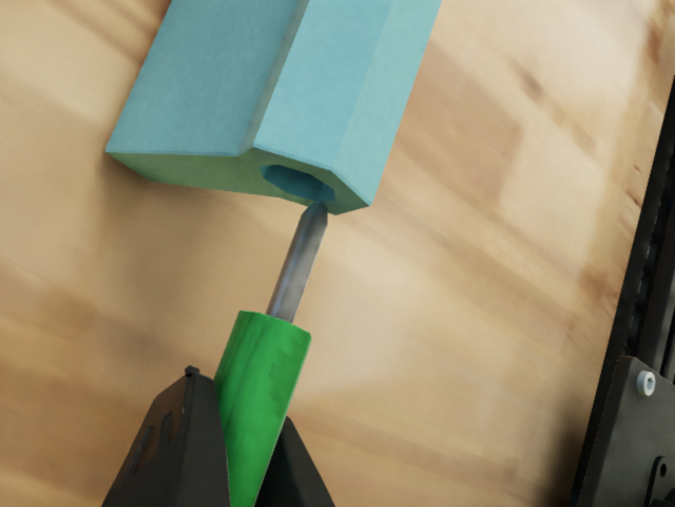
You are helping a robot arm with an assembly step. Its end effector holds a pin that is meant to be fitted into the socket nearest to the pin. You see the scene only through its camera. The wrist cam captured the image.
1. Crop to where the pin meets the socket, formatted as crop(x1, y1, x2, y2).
crop(80, 110, 470, 500)
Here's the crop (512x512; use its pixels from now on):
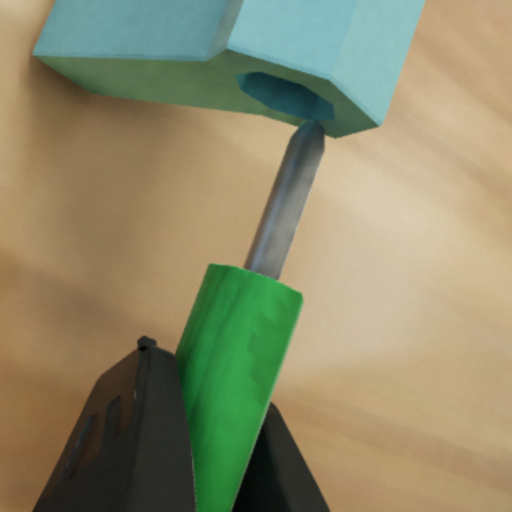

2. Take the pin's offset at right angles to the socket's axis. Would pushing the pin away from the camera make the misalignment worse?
Yes

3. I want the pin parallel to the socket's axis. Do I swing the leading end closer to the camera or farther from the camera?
closer

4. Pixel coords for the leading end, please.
(314, 124)

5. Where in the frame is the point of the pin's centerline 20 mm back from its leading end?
(266, 258)

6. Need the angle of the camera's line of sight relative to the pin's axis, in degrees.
71

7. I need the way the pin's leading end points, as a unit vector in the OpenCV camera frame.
[0.32, -0.91, 0.27]

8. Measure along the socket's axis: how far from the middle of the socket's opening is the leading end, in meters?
0.0006 m

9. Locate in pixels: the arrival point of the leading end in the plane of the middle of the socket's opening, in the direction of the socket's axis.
(316, 120)

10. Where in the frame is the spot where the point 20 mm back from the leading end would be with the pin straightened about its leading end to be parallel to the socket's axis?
(266, 259)
